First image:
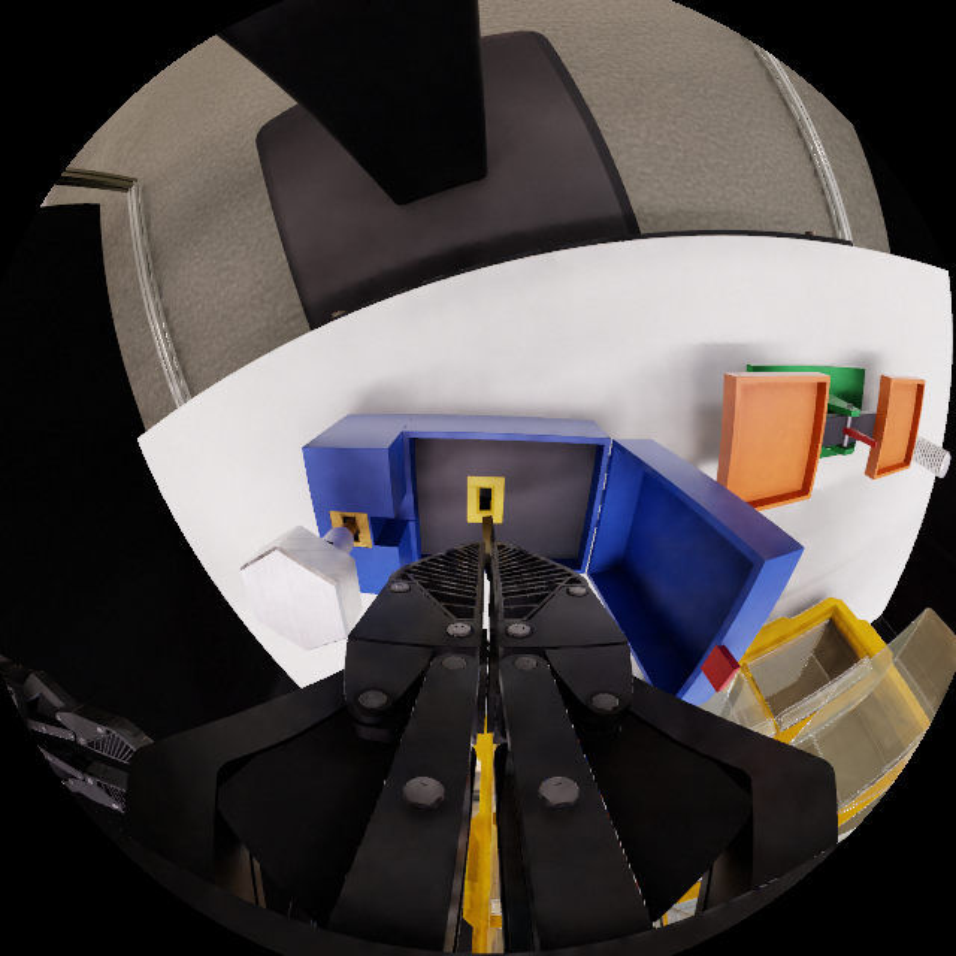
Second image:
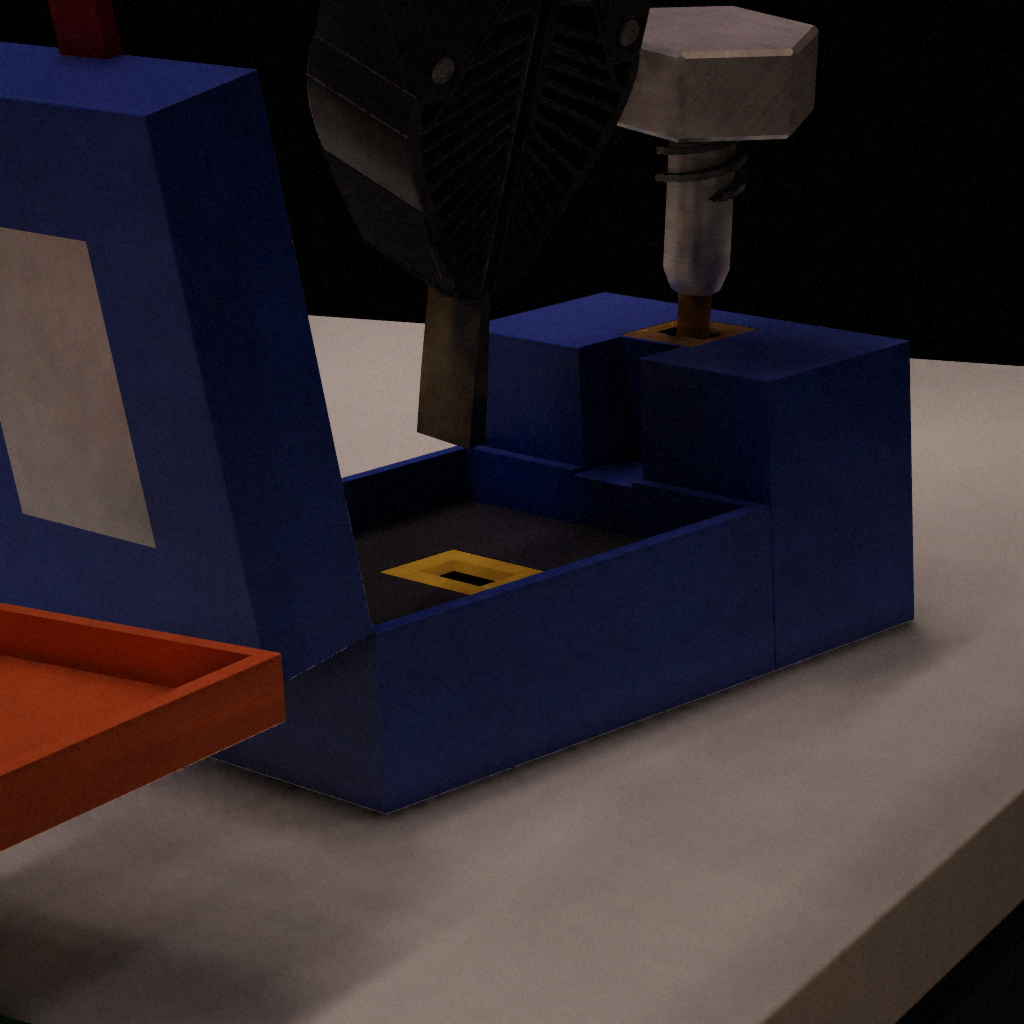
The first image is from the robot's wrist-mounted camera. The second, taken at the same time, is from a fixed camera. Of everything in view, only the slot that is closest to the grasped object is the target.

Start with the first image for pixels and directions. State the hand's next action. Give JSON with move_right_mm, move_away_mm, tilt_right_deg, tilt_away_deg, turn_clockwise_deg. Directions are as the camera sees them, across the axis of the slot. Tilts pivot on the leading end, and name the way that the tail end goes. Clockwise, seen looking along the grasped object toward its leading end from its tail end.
{"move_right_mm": -2.0, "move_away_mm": -0.1, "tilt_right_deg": 0, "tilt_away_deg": 9, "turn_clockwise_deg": 9}
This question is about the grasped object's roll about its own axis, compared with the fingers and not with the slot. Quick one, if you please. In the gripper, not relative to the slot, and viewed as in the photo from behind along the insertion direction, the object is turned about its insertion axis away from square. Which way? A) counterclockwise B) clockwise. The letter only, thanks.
A
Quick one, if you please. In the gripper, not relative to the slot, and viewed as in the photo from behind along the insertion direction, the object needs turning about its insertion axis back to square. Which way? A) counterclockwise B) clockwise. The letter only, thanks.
B
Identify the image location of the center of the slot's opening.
[485, 500]
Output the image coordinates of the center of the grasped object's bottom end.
[488, 527]
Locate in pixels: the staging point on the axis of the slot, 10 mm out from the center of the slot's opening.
[484, 510]
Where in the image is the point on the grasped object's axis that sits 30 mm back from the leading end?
[488, 561]
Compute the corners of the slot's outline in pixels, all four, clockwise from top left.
[477, 487], [493, 487], [492, 513], [477, 513]
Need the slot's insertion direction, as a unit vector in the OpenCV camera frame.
[0.04, -0.42, 0.91]
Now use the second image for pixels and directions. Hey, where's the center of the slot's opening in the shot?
[466, 572]
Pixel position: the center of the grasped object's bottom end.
[450, 437]
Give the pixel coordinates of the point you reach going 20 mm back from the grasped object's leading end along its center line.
[457, 327]
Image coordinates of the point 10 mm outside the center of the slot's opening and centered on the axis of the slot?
[463, 517]
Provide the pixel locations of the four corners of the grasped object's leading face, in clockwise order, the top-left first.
[416, 432], [432, 426], [484, 443], [469, 449]
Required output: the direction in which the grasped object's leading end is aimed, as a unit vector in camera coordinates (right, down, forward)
[-0.06, 0.92, 0.38]
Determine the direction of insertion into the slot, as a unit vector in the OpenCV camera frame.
[0.05, 0.96, 0.26]
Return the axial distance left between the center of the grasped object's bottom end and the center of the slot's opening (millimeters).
25 mm
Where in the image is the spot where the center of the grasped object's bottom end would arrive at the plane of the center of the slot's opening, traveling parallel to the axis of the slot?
[458, 575]
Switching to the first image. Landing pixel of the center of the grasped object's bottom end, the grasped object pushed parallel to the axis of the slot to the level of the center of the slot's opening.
[489, 501]
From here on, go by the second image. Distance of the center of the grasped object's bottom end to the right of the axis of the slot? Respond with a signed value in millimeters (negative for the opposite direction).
-2
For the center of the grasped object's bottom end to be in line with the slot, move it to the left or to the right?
right
